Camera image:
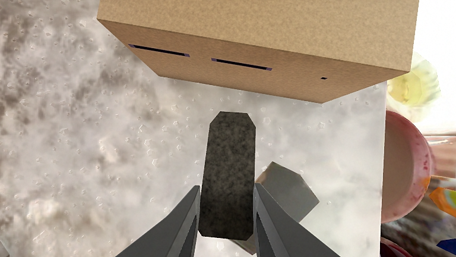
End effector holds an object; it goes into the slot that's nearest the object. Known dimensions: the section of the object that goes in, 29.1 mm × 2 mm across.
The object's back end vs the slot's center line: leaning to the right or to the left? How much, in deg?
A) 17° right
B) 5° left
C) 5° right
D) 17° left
C
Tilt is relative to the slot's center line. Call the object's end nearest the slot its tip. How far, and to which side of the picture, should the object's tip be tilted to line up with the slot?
5° to the right
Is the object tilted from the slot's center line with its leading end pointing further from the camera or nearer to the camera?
Further
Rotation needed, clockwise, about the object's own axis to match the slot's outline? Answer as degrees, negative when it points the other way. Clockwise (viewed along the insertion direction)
4
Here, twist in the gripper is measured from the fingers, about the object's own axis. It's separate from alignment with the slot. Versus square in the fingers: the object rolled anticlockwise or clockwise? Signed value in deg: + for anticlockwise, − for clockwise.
3
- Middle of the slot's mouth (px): (241, 64)
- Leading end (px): (233, 112)
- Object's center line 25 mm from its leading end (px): (230, 154)
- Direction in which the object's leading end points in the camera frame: [0.08, -0.99, 0.14]
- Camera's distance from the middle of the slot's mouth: 13.1 cm
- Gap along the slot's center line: 2.99 cm
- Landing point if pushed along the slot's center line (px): (241, 63)
